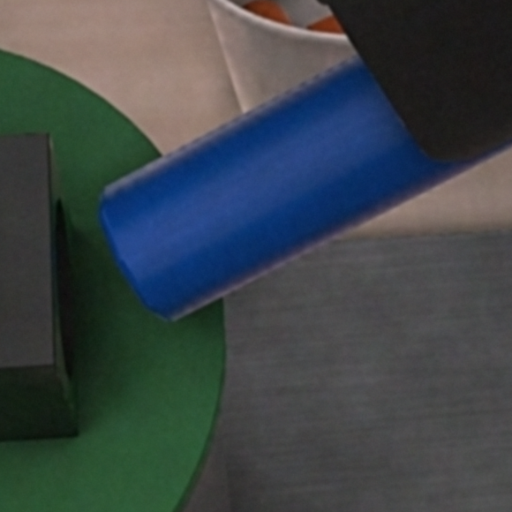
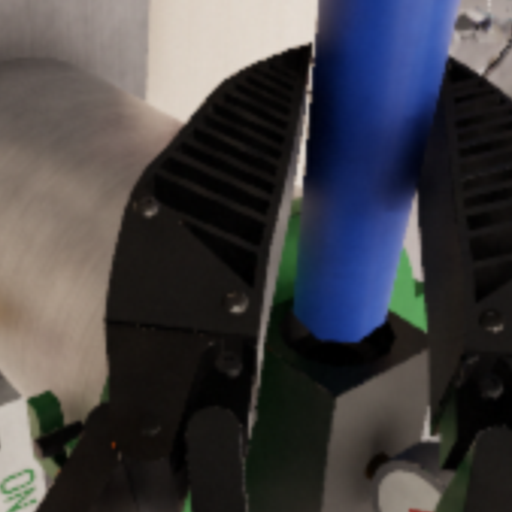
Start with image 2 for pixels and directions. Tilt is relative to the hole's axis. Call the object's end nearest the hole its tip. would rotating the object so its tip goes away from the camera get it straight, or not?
no

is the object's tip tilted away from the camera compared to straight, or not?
yes

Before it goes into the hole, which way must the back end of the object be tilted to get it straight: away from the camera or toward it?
The back end must be tilted 25° away from the camera.

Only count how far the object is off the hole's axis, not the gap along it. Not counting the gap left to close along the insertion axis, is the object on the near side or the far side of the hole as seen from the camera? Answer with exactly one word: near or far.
near

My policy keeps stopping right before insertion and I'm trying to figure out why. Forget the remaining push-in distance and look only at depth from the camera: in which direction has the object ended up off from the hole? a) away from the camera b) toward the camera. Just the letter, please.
b
